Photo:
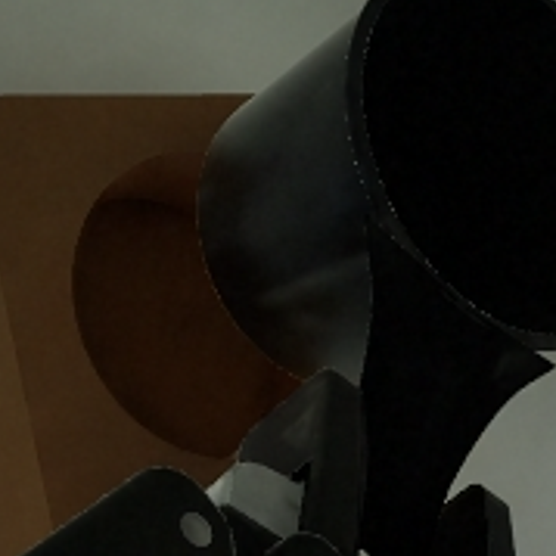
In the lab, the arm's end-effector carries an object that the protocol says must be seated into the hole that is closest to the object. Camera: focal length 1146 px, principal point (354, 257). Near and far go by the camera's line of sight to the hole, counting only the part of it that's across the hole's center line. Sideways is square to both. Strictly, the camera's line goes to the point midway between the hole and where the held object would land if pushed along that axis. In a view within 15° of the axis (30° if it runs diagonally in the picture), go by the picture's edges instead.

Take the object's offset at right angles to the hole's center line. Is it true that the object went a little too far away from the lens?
Yes

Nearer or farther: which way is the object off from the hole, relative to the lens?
Farther

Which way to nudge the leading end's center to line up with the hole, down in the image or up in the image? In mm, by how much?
1.0 mm down

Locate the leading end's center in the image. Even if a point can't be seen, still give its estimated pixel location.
(328, 240)

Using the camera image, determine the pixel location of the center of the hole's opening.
(221, 299)

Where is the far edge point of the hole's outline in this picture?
(329, 244)

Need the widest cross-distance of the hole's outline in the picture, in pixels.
318

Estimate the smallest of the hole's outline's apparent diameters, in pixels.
264

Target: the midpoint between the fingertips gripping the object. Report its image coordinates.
(376, 467)

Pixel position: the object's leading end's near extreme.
(214, 298)

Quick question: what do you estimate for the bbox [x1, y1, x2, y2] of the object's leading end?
[194, 97, 445, 391]

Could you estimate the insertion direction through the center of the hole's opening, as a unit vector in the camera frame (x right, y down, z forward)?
[-0.59, 0.29, 0.75]

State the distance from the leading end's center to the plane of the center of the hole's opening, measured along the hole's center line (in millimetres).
25.4

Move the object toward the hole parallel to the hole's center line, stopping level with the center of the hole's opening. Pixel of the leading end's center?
(267, 271)
